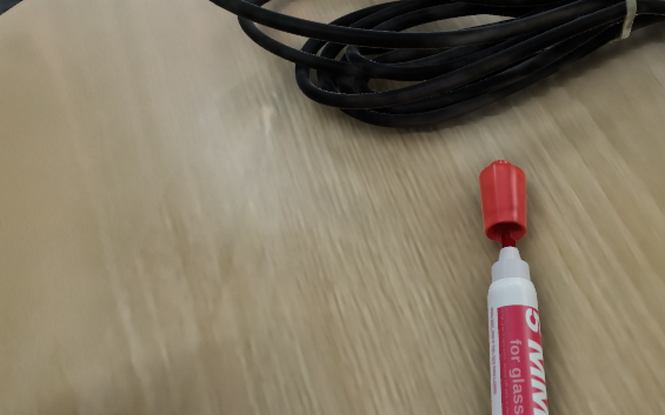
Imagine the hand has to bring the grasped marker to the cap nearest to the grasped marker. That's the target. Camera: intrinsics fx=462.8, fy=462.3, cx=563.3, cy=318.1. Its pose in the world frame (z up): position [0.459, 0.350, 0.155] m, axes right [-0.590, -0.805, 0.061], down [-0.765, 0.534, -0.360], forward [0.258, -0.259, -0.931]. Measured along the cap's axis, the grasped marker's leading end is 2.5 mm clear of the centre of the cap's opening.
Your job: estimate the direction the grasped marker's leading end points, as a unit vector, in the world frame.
[0.86, -0.51, -0.02]

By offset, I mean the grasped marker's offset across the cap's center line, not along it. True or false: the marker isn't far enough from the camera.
True

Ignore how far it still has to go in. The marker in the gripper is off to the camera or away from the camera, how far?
To the camera, 2 mm.

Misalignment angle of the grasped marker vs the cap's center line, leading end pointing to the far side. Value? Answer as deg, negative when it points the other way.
1

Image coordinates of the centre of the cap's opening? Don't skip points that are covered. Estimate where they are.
(505, 232)

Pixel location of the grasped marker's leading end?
(506, 234)

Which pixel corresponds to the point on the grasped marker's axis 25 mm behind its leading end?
(510, 298)

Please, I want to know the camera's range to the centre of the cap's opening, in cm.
17.1 cm

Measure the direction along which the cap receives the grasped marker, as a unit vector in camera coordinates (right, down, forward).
[-0.10, -0.93, 0.36]

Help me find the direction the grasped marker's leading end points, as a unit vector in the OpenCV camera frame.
[-0.10, -0.92, 0.37]

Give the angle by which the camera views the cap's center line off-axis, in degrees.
58

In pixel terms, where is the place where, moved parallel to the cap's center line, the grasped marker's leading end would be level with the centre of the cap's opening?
(505, 228)
